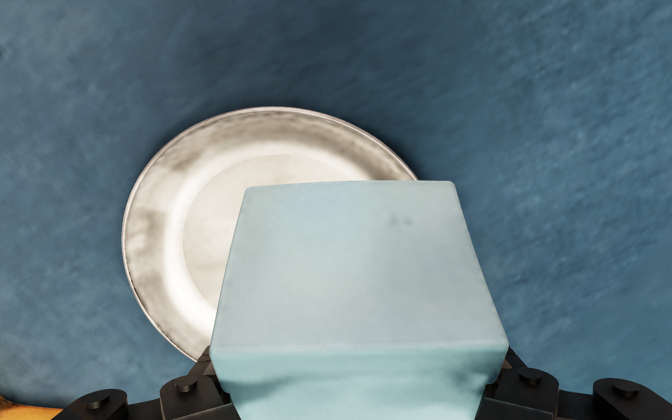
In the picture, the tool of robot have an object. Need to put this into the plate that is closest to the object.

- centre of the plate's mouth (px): [282, 268]
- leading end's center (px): [352, 251]
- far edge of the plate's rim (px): [270, 386]
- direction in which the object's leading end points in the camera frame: [-0.02, -0.63, 0.78]
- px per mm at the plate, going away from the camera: 2.0
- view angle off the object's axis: 44°
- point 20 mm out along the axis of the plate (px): [275, 294]
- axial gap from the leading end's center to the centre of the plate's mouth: 11.7 mm
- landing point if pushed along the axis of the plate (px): [352, 237]

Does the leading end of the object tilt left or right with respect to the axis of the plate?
left

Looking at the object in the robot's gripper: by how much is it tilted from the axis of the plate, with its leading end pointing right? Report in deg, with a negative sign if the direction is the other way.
-4

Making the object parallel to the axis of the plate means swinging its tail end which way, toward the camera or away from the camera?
toward

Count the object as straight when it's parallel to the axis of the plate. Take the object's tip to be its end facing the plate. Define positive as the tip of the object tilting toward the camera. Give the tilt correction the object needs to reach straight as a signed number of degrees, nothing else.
-15

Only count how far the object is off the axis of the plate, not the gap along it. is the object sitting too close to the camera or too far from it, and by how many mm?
too close to the camera, 19.0 mm

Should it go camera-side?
No.
